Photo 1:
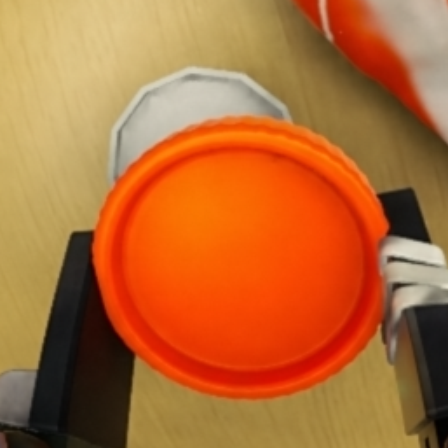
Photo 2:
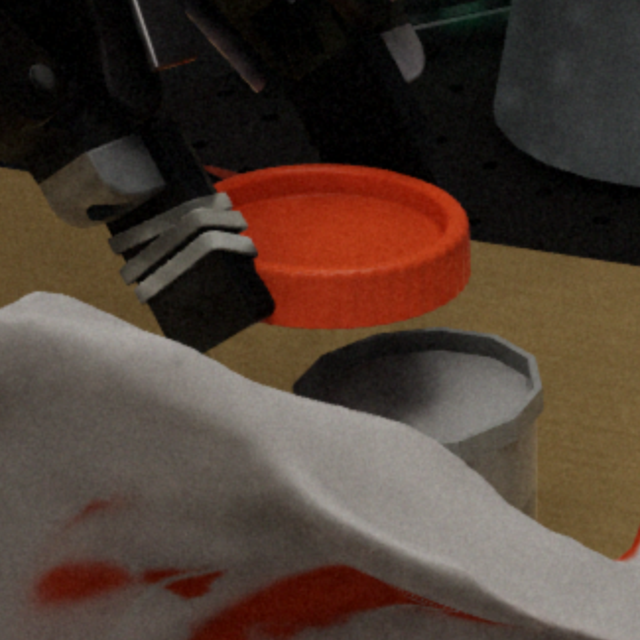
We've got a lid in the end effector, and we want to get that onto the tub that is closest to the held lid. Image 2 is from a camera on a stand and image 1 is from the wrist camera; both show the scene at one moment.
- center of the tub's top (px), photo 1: (204, 168)
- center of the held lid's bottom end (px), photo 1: (244, 258)
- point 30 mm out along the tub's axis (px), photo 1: (190, 210)
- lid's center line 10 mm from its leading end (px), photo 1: (237, 281)
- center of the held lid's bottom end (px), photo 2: (324, 269)
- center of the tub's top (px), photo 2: (416, 386)
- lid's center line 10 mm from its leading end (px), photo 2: (325, 217)
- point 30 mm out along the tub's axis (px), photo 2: (400, 235)
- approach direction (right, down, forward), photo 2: [0.09, 0.88, 0.47]
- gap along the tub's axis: 23 mm
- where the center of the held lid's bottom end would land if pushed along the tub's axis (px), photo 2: (338, 385)
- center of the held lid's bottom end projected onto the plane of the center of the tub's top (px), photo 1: (243, 216)

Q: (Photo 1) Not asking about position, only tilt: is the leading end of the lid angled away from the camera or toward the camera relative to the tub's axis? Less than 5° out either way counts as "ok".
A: ok

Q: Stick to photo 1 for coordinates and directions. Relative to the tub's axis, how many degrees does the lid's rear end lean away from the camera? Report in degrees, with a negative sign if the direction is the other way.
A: -1

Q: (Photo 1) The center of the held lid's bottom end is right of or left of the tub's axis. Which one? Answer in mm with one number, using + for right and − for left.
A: +10

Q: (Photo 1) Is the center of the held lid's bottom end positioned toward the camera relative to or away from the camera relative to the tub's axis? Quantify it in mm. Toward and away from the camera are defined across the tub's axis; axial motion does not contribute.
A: away, 10 mm

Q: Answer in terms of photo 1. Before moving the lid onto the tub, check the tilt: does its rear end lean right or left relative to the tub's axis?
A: left

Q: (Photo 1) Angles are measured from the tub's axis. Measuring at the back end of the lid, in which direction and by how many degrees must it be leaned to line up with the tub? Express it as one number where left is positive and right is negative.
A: -7°

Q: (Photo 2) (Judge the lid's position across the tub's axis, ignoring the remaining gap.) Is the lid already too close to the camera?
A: No

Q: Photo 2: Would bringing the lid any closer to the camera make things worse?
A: No

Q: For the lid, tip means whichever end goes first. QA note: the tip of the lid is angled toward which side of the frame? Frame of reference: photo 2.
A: Left

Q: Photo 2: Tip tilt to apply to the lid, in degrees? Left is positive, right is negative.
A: -6°
